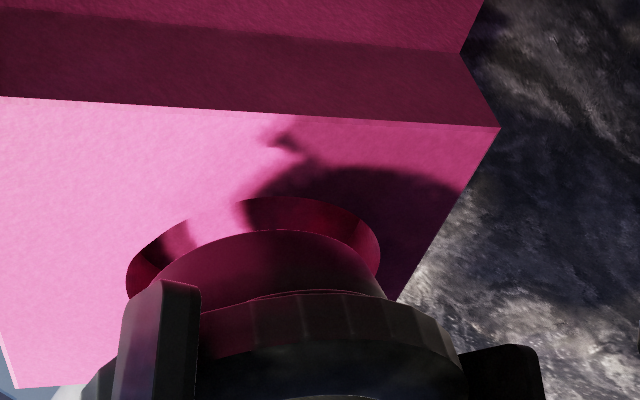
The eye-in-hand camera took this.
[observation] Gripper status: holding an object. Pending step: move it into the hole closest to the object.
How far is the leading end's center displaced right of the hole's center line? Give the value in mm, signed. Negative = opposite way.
-0.3
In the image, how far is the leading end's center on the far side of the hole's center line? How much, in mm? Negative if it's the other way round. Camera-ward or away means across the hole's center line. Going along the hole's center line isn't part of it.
-3.1
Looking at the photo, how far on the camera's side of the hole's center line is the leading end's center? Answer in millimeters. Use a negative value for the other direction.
3.1
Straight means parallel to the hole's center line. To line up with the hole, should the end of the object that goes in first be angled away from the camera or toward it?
toward
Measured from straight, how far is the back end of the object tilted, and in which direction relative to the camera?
3°, toward the camera
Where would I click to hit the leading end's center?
(259, 304)
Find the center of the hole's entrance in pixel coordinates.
(257, 279)
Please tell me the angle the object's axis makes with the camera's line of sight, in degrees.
57
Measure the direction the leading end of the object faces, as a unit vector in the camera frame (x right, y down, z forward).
[-0.20, -0.71, 0.67]
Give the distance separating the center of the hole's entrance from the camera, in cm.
17.3 cm
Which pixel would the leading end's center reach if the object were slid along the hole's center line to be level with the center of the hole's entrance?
(255, 274)
